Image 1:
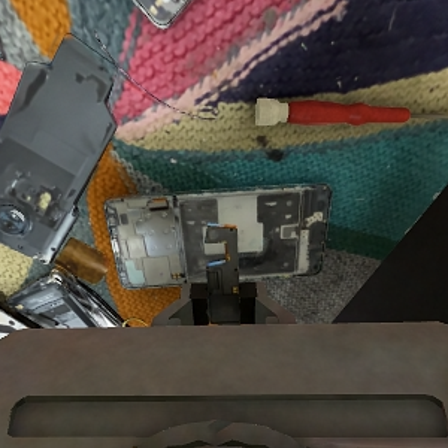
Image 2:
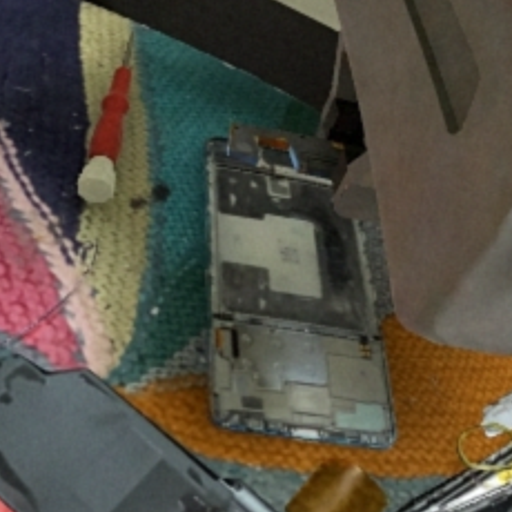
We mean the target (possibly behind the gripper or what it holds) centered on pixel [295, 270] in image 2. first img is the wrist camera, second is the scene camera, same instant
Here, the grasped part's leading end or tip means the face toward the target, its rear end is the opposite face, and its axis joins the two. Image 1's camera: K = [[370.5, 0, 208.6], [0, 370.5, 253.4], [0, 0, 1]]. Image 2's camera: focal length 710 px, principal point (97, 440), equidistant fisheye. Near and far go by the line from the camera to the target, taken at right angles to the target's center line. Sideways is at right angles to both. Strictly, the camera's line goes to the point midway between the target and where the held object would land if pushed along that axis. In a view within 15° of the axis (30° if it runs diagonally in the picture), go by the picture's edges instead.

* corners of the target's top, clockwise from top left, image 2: (204, 133), (353, 163), (399, 450), (207, 426)
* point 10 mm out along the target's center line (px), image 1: (220, 248)
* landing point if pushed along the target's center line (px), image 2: (266, 267)
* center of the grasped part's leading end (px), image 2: (319, 159)
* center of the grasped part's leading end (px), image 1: (223, 277)

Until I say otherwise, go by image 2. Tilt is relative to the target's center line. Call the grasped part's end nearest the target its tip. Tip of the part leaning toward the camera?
No

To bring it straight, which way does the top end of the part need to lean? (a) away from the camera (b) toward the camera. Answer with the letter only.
a
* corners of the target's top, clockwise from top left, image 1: (100, 197), (334, 183), (322, 277), (121, 290)
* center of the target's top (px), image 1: (219, 240)

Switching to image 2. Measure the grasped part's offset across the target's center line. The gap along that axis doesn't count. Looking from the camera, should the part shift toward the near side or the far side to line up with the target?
Far side
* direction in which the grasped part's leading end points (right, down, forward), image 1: [0.03, -0.52, 0.86]
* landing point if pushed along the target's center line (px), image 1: (217, 224)
